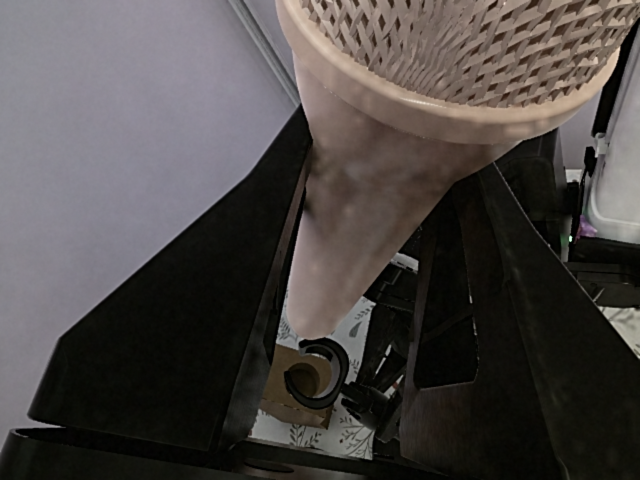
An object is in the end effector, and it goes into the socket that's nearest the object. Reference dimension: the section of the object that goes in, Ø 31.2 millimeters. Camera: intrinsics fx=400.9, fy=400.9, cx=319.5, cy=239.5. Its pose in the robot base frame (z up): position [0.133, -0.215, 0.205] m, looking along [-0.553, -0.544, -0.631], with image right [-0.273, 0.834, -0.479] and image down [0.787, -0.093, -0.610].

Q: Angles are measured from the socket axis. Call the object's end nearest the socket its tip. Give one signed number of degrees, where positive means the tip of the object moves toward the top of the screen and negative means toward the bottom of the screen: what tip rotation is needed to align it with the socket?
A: -8
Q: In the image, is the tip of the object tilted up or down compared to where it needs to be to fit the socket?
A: up
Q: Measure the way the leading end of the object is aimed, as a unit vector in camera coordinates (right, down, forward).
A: [-0.12, 0.41, 0.90]
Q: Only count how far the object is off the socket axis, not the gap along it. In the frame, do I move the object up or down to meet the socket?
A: up
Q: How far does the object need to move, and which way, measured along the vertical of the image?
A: 9.3 mm toward the top
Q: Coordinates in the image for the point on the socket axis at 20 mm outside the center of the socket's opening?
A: (304, 375)
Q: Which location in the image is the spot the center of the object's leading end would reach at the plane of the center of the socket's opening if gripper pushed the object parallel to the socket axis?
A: (285, 389)
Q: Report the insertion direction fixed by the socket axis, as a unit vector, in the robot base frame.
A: [0.00, -0.63, -0.78]
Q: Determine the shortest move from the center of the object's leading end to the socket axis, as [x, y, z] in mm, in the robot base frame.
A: [-13.7, 10.9, -8.8]
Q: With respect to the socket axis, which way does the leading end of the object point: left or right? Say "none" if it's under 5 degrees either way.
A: none
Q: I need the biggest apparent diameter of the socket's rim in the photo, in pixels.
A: 37 px
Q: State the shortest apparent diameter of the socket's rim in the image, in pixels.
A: 35 px
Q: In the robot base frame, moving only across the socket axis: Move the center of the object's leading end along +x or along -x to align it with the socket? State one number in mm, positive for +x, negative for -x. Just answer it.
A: -13.7
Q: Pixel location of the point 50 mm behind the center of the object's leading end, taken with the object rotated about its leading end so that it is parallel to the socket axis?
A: (323, 282)
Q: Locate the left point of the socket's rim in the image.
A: (284, 379)
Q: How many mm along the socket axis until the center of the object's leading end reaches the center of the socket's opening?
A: Hard to tell from nearly end-on: probably 154 to 198 mm. A look from the side would settle it.
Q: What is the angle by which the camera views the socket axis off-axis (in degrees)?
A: 15 degrees
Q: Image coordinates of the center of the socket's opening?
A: (302, 380)
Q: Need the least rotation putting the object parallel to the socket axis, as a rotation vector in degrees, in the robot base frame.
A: [1, -6, 5]
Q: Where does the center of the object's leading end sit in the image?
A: (310, 319)
